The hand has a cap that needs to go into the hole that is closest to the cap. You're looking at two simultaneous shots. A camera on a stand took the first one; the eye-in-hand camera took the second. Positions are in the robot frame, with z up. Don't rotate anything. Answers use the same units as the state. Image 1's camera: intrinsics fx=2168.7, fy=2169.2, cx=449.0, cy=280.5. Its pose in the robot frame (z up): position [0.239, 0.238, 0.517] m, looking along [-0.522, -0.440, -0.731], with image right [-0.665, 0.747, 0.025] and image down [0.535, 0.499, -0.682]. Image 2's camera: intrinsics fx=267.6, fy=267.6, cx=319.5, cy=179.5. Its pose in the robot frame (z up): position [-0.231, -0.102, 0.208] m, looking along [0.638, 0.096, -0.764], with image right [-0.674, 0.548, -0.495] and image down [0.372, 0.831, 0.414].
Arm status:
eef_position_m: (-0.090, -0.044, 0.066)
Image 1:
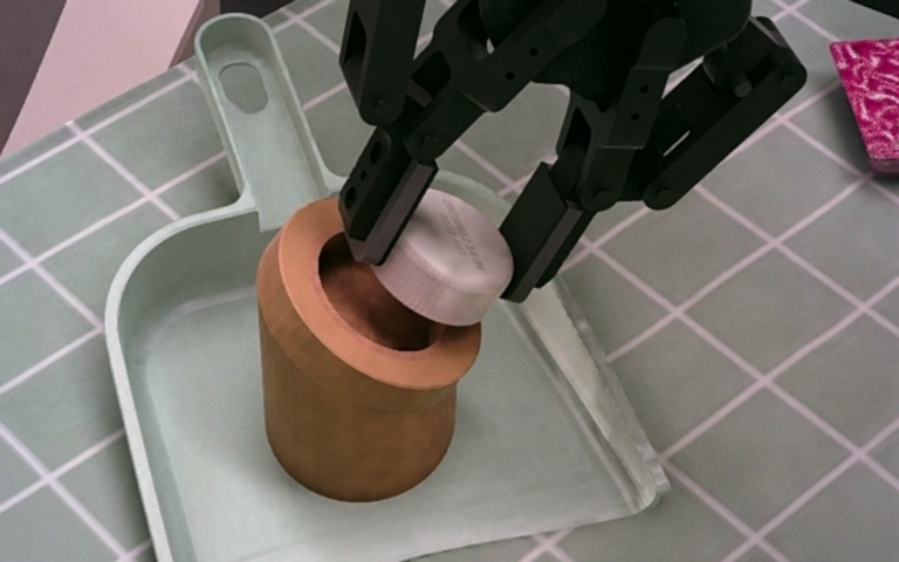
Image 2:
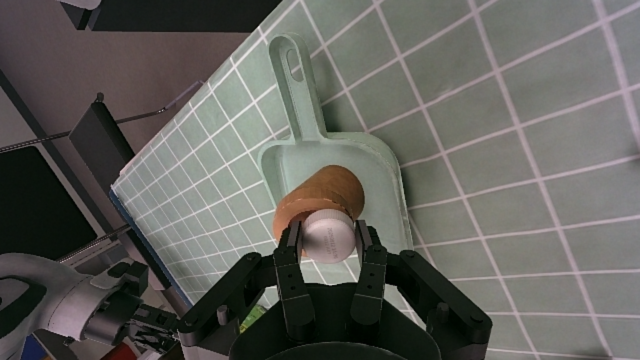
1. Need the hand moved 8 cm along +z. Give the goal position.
(-0.090, -0.044, 0.146)

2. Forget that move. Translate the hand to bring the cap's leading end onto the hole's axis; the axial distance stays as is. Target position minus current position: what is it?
(0.011, -0.003, 0.006)
